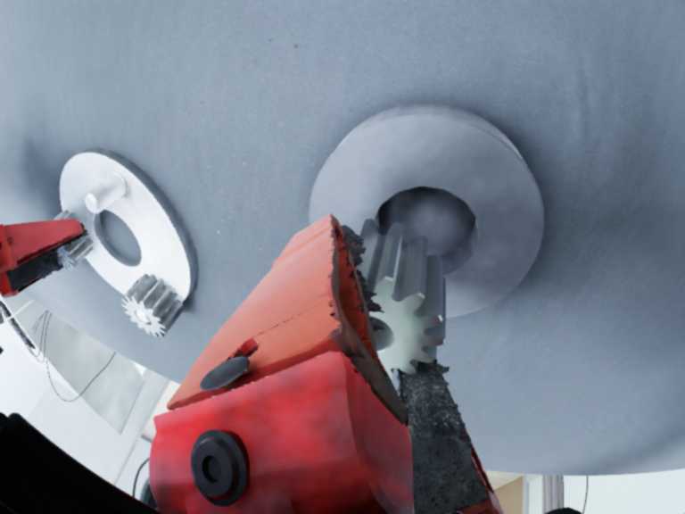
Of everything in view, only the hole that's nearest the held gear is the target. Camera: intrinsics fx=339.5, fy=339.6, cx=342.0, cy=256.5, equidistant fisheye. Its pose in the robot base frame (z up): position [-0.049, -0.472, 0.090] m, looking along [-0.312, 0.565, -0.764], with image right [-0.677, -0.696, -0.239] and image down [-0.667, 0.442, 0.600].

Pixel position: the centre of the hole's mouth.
x=425, y=235
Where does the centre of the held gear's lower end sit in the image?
x=378, y=276
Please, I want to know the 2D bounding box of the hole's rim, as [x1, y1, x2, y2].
[372, 186, 478, 276]
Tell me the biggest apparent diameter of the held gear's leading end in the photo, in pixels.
131
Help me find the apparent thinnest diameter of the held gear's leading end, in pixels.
102
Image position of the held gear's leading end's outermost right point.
x=444, y=286
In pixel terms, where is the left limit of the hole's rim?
x=372, y=227
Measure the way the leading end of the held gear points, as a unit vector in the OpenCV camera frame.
[0.23, -0.58, 0.78]
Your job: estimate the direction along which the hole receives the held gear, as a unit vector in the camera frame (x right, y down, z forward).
[0.24, -0.60, 0.76]
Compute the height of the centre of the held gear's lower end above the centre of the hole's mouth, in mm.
33.7
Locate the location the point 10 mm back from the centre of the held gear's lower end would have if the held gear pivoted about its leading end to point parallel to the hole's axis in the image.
x=373, y=297
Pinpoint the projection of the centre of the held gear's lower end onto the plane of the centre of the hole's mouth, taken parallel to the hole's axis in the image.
x=392, y=221
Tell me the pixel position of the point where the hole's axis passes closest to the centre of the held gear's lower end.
x=420, y=292
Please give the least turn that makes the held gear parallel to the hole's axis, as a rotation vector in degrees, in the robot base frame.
[-2, -1, 0]
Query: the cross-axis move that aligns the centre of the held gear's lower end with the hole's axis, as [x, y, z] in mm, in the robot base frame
[-13.0, -7.0, 0.0]
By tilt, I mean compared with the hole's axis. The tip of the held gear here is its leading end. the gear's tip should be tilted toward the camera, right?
yes
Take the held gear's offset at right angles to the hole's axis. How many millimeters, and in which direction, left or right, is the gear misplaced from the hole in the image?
14.2 mm, left
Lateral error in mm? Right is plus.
-14.2 mm
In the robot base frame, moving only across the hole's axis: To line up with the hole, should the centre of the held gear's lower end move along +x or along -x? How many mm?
13.0 mm -x
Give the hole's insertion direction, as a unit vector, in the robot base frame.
[0.00, 0.00, -1.00]
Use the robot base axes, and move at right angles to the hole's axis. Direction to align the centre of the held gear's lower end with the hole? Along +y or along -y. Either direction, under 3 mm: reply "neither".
-y
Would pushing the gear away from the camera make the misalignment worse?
No
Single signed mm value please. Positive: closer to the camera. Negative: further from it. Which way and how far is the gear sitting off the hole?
4.2
